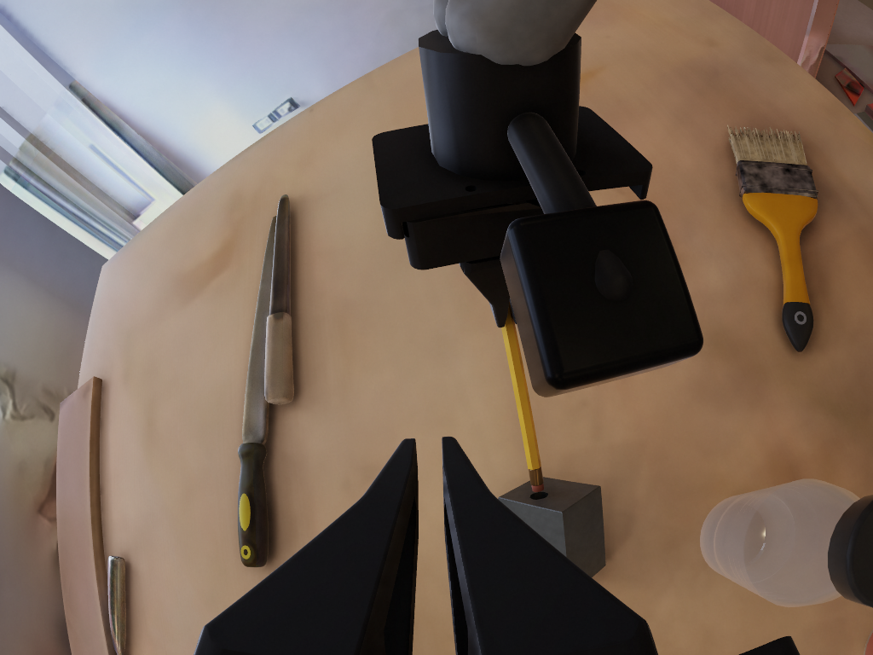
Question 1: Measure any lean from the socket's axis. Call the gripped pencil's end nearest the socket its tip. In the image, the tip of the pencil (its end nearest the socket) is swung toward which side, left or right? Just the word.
right
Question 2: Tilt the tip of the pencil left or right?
Left
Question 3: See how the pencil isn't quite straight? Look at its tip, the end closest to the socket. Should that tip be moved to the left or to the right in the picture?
Left
